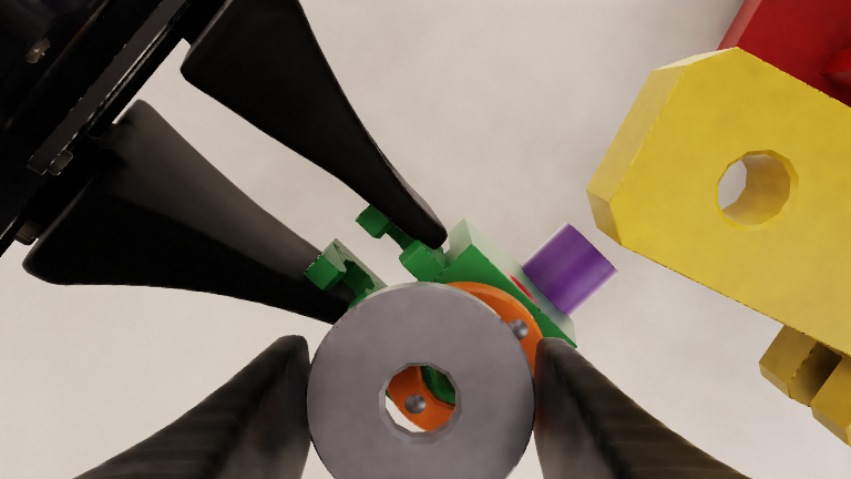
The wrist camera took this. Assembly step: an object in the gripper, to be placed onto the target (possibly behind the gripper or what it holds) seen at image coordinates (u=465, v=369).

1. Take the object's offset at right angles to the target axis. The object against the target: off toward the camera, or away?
toward the camera
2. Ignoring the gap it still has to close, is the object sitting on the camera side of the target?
Yes
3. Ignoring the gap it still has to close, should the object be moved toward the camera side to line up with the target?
No
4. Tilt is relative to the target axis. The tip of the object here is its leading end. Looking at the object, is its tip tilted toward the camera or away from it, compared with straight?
away
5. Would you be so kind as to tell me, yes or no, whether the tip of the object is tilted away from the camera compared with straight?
Yes
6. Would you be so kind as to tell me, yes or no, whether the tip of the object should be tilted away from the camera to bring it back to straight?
No
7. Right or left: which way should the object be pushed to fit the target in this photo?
It should be pushed to the right.
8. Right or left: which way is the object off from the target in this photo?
It's off to the left.
